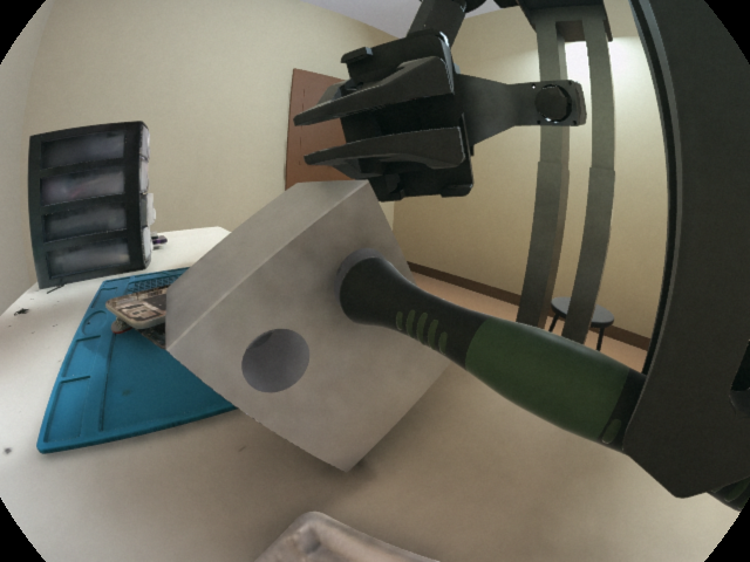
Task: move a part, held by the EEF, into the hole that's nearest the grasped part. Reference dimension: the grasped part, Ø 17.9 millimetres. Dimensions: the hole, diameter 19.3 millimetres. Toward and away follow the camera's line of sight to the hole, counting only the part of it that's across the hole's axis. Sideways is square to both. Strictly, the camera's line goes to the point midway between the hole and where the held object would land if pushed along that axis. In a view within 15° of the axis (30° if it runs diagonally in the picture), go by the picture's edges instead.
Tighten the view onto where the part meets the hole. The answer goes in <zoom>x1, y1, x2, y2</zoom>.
<zoom>280, 110, 630, 460</zoom>
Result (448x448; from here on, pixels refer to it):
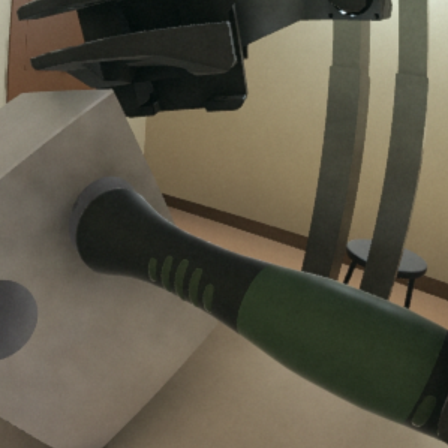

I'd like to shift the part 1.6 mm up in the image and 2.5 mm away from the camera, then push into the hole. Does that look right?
Yes. It's already straight, so go ahead.
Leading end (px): [107, 228]
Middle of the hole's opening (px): [106, 219]
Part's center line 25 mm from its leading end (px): [198, 271]
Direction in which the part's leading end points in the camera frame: [-0.61, -0.26, 0.75]
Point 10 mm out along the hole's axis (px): [135, 232]
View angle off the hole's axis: 39°
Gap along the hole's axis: 4.4 mm
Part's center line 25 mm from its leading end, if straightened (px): [197, 271]
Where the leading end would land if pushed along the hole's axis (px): [95, 222]
